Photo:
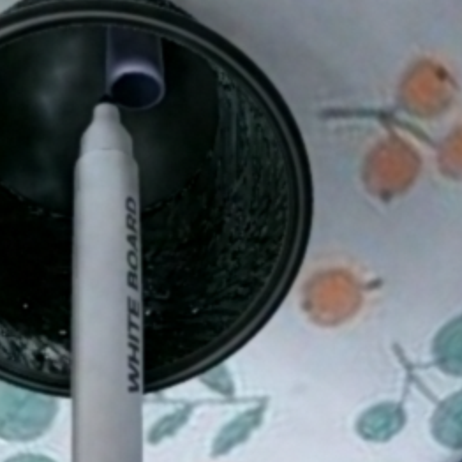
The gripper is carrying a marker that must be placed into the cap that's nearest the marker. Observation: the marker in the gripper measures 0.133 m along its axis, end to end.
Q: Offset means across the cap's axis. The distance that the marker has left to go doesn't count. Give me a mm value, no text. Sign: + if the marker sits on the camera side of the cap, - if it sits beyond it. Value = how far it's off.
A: 4
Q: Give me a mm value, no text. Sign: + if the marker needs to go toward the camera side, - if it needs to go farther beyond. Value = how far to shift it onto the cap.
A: -4
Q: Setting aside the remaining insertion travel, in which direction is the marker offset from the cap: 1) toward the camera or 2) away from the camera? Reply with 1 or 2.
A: 1
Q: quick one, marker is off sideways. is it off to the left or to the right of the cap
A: to the left
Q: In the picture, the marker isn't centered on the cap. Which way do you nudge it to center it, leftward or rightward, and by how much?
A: Rightward, 8 mm
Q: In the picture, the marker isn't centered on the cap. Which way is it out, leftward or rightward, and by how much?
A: Leftward, 8 mm
